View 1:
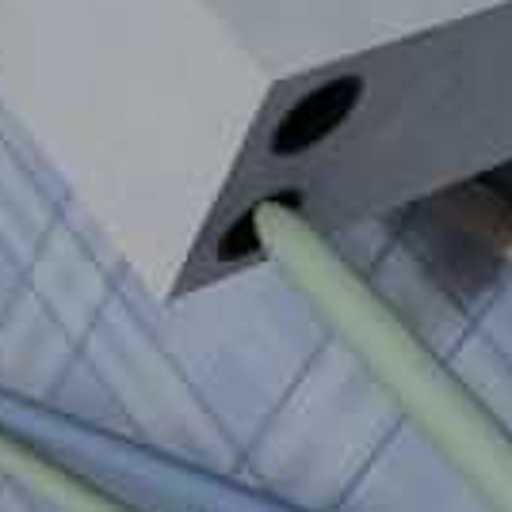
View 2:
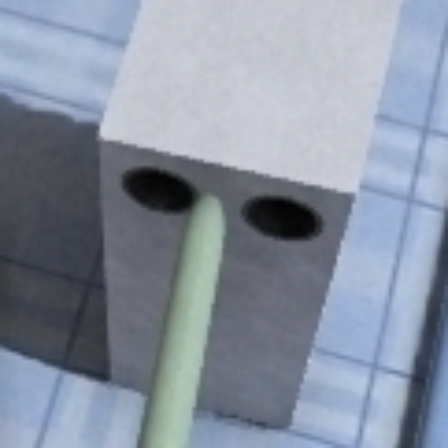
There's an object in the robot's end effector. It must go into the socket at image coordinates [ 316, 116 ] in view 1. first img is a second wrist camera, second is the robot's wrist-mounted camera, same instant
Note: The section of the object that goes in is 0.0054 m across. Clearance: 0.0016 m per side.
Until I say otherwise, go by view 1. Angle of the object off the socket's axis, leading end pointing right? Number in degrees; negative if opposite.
-3
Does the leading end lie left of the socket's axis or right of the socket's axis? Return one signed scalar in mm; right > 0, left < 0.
-9.0
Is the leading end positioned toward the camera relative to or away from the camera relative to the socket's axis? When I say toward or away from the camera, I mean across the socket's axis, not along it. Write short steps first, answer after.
View 1: leading end at [259, 205], socket at [316, 116]
View 2: leading end at [210, 195], socket at [282, 218]
Let g be the gap along the axis, d the offset away from view 1's camera, and s the offset to the right in view 1
s ≈ -9.0 mm
In view 1 it looks 2.8 mm out along the axis: 0.92 g + 0.39 d + 0.01 s = 2.8
In view 2 it looks -9.1 mm across the axis (right is positive): -0.72 d + 0.69 s = -9.1
Solving: g = 1.4 mm, d = 4.0 mm
Final answer: away
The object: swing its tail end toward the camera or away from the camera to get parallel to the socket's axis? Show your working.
Leading end at [259, 205]
20 mm back along its center line: [401, 362]
If it were straight, that would be at [396, 372]
The difference has a component of 4.0 px toward the camera
At about 3.23 px/mm, that's 4.0 / 3.23 = 1.2 mm
Its tail end leans asin(1.2 / 20) = 3° that way, so its leading end points away from the camera
Final answer: away
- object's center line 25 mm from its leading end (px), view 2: [174, 381]
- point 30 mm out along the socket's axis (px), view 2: [225, 439]
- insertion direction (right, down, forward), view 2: [0.27, -0.88, 0.40]
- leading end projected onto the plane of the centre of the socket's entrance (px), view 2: [213, 184]
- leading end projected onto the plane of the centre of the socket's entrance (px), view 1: [249, 193]
